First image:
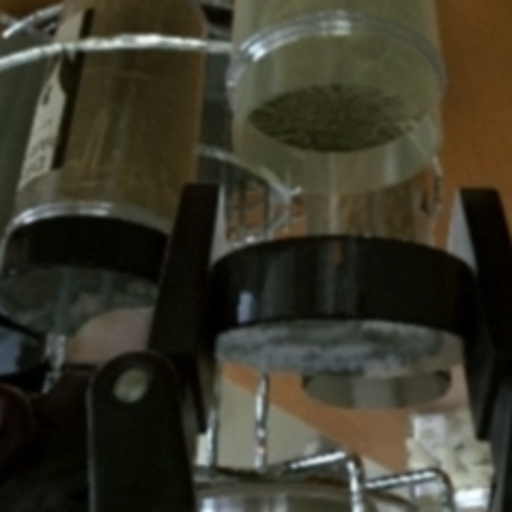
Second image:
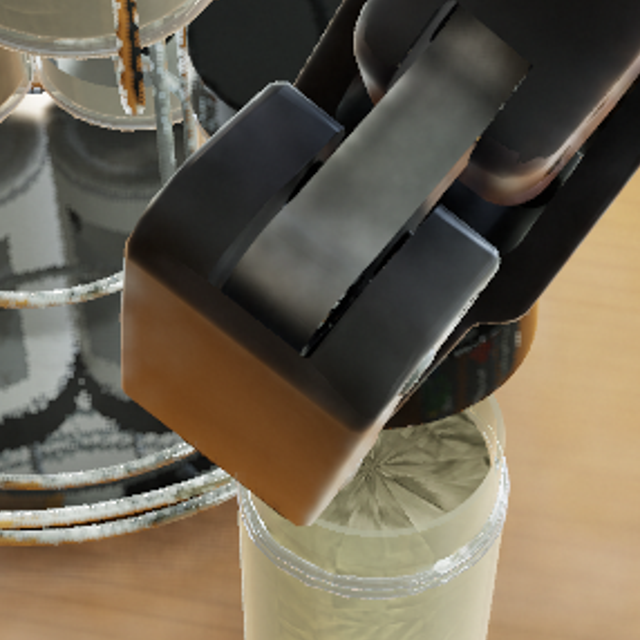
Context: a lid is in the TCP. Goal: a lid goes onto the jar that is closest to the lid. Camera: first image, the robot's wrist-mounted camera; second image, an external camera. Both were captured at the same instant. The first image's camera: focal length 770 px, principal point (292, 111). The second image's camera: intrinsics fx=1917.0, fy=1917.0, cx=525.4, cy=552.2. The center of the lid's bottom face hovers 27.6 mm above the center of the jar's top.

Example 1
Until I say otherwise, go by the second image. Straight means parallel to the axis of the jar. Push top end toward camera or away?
toward
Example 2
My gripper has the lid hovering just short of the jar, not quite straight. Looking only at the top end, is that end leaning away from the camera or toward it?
Away from the camera.
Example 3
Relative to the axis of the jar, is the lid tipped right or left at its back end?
Left
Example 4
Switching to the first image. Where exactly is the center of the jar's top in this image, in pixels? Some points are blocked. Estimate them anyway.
(336, 143)
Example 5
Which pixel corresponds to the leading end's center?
(340, 279)
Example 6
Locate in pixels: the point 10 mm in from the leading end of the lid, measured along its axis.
(340, 338)
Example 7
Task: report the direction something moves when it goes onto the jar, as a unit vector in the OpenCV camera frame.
[0.01, -0.82, 0.58]
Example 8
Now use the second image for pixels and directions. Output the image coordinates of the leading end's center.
(380, 312)
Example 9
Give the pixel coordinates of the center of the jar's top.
(376, 430)
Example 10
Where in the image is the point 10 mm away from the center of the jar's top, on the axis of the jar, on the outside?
(378, 389)
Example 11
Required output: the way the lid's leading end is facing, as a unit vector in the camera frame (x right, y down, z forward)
[-0.01, 0.61, 0.79]
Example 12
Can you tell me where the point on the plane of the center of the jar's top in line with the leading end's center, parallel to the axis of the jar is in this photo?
(375, 430)
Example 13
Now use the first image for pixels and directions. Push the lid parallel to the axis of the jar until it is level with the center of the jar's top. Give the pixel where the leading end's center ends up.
(337, 144)
